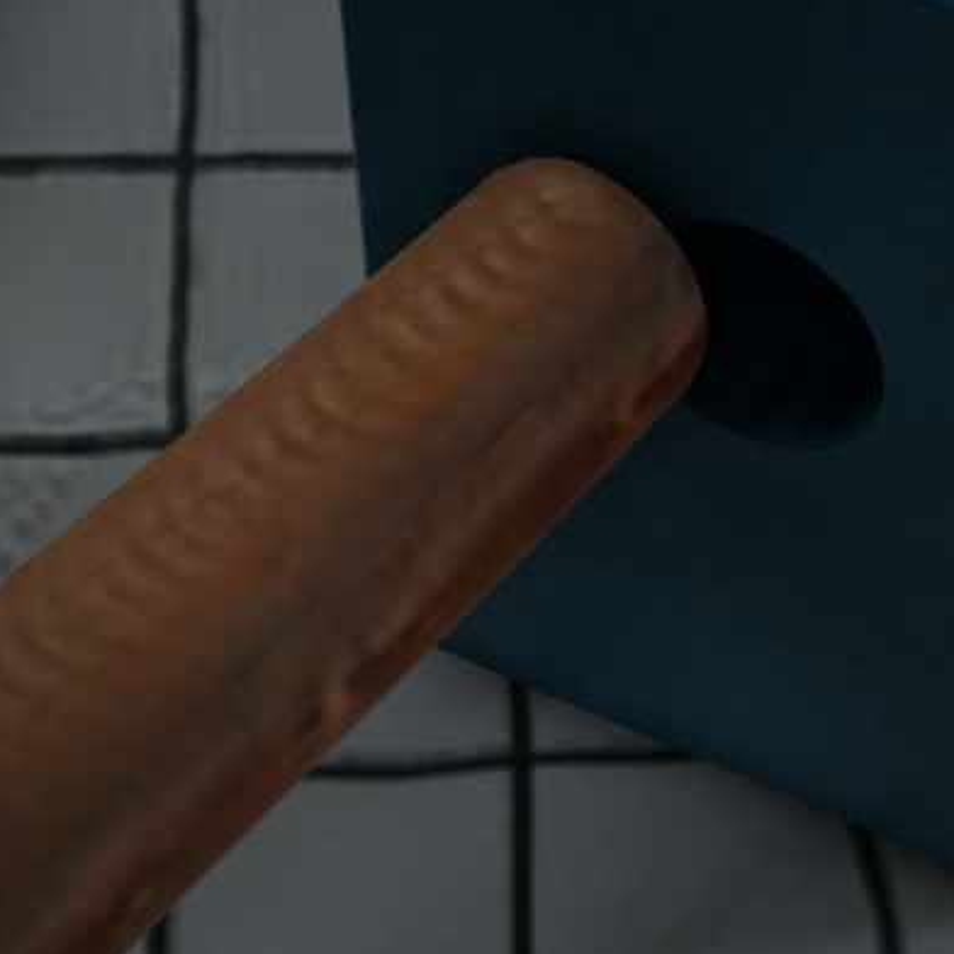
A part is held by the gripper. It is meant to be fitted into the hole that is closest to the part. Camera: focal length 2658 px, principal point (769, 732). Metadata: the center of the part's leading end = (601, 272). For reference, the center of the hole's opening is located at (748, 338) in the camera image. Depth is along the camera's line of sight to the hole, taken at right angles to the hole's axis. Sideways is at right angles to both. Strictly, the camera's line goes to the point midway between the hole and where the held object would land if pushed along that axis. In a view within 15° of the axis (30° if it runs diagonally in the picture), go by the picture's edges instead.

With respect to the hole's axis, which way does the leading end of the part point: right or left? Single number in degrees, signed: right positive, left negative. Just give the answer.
9
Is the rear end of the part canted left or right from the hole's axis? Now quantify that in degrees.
Left, 9°
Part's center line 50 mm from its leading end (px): (221, 609)
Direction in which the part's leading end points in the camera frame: [0.57, -0.63, 0.53]
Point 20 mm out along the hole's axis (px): (647, 487)
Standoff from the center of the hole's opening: 1.7 mm
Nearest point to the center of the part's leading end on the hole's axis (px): (740, 350)
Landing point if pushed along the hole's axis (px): (609, 260)
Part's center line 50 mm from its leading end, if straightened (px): (308, 666)
